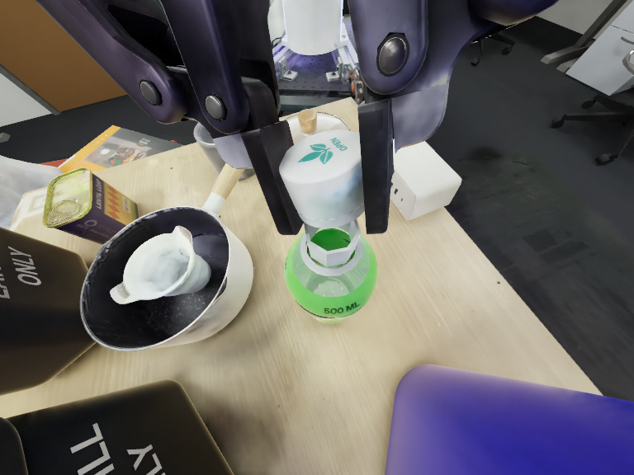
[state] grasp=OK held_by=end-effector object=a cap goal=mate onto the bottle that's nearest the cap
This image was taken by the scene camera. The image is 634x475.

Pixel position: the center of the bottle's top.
[331, 227]
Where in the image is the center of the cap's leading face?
[332, 200]
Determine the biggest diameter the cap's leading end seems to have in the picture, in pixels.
75 px
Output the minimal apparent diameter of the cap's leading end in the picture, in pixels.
49 px
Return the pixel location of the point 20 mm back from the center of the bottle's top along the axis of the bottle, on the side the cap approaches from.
[332, 199]
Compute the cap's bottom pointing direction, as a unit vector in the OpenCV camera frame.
[0.26, 0.60, 0.76]
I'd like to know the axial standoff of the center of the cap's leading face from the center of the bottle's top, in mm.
8.3 mm
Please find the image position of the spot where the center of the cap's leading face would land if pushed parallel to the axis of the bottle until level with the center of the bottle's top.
[332, 211]
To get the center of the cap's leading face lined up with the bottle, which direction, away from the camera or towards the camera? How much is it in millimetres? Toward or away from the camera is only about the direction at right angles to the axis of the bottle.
Towards, 8.1 mm
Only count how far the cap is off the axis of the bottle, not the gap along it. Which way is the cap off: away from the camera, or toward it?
away
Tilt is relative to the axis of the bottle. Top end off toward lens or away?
away
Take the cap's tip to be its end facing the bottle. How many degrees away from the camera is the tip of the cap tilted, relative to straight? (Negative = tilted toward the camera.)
-11.7°
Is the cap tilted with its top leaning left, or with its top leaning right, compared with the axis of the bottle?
Left
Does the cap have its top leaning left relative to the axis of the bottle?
Yes
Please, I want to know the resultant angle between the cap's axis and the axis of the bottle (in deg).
17.3°
